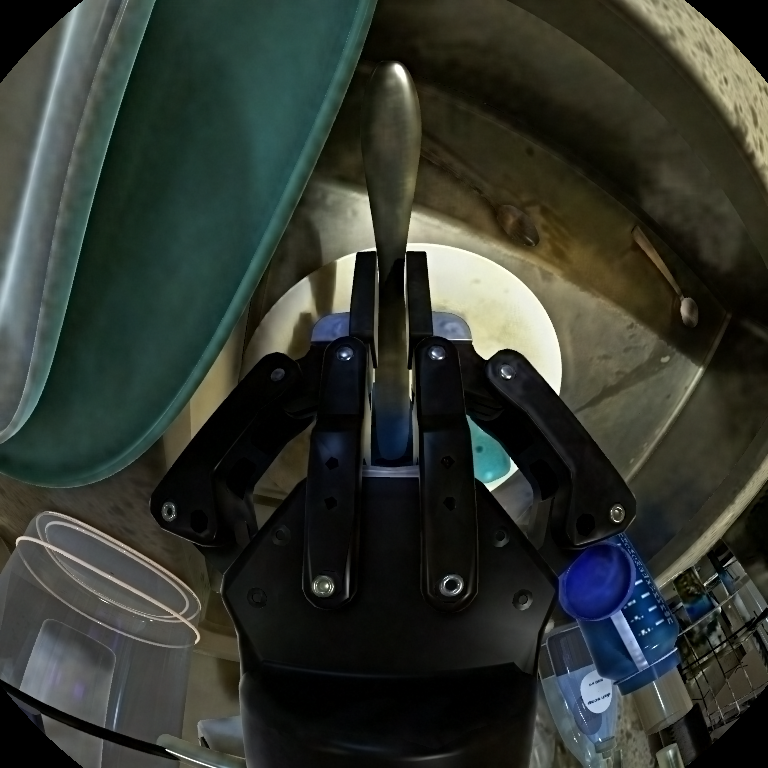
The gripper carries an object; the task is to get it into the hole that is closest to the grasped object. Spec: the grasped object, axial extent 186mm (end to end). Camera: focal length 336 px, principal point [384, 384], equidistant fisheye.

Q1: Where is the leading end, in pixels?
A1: [392, 459]

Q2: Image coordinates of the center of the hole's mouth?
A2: [393, 460]

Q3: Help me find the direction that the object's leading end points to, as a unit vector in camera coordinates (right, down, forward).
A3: [0.02, 0.80, 0.60]

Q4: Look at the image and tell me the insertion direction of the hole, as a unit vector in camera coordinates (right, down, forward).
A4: [0.02, 0.86, 0.51]

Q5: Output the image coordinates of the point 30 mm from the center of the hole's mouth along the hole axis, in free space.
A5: [393, 417]

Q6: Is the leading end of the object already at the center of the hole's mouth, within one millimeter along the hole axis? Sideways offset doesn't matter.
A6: Yes

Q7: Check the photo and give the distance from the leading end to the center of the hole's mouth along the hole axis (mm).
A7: 1 mm

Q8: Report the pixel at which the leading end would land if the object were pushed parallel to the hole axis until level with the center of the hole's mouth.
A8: [392, 460]

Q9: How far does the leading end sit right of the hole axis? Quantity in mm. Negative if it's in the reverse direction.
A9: 0

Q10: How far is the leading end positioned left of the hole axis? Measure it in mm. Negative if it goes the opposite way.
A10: 0

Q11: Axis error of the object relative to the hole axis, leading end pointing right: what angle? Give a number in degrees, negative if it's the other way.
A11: 0

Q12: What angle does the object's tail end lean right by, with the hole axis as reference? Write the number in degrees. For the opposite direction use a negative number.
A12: 0

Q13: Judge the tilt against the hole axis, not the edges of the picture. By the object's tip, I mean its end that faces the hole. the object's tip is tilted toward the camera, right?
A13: no

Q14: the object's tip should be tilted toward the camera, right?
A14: yes
